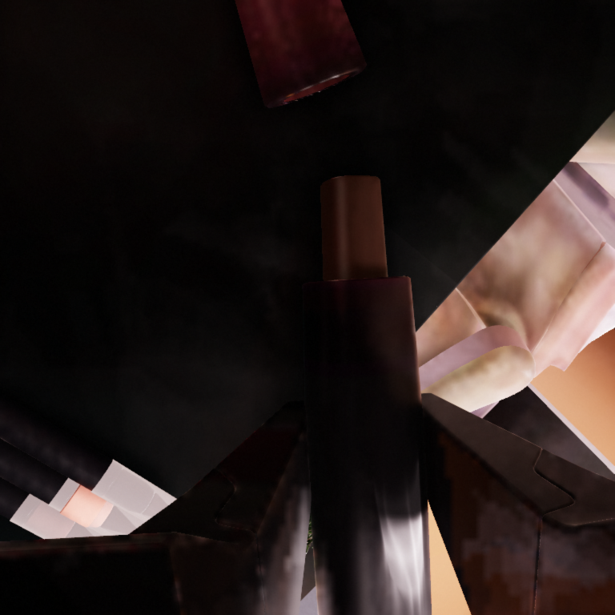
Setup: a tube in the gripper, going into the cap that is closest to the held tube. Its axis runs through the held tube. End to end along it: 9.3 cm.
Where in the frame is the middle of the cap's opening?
(316, 88)

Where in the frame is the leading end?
(349, 180)

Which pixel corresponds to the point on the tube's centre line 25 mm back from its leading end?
(357, 308)

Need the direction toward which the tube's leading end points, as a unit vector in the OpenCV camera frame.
[-0.06, -1.00, -0.04]

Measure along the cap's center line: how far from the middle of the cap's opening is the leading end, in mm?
17.5 mm

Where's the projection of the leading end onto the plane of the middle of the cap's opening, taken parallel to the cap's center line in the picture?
(319, 89)

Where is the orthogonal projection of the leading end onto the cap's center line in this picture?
(347, 183)

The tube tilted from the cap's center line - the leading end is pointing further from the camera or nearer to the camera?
Further

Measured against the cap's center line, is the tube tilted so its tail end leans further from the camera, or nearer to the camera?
Nearer

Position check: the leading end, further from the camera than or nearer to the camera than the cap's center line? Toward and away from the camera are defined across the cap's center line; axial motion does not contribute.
Further

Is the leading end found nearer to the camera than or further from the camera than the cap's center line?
Further

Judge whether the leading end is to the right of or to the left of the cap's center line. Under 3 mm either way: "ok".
ok

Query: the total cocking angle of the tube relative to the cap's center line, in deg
22.6 degrees
